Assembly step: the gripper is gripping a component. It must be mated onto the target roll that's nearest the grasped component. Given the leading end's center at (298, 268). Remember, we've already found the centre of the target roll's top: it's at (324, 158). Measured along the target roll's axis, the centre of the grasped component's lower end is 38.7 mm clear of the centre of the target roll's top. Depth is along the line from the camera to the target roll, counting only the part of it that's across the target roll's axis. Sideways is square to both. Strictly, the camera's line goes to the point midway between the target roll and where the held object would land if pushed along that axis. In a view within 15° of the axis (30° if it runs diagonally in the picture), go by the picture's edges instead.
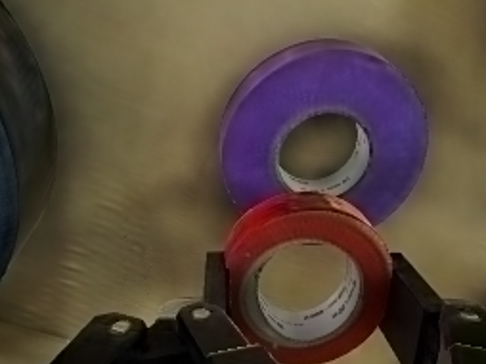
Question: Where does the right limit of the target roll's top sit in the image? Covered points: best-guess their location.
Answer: (430, 121)
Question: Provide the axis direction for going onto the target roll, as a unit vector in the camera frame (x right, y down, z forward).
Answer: [0.03, -0.55, 0.83]
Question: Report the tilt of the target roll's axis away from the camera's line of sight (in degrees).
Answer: 24.9°
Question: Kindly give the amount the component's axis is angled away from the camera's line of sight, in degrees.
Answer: 27.7°
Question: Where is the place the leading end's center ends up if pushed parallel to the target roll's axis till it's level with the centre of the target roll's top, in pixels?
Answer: (285, 212)
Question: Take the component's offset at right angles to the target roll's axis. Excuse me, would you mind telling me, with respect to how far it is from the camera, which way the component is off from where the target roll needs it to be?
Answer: Too far from the camera
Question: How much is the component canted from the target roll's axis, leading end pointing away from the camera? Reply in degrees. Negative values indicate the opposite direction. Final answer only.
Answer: +7.0
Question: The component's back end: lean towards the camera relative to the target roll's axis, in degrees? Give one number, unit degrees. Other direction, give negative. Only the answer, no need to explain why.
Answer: +7.0
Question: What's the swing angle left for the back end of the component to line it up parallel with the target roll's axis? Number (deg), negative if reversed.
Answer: +3.3
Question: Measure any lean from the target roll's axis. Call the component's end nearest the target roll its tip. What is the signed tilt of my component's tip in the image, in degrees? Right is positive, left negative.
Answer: -3.3°
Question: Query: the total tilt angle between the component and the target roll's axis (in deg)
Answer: 7.7°
